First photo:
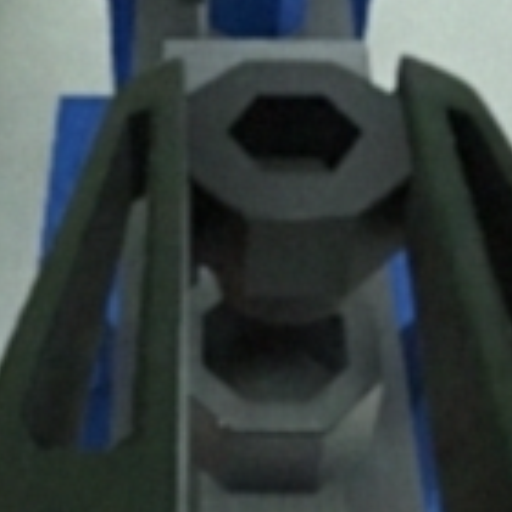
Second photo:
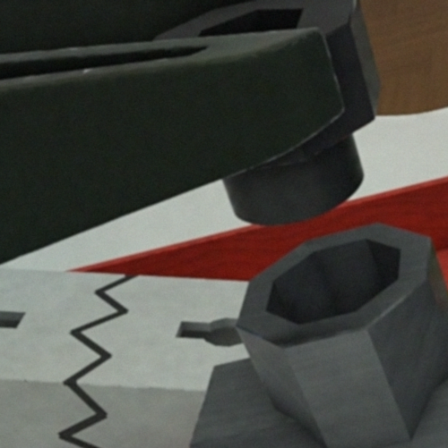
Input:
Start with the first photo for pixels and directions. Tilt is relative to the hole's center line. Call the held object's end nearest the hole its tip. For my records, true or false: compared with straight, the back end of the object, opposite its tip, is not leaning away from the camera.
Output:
False
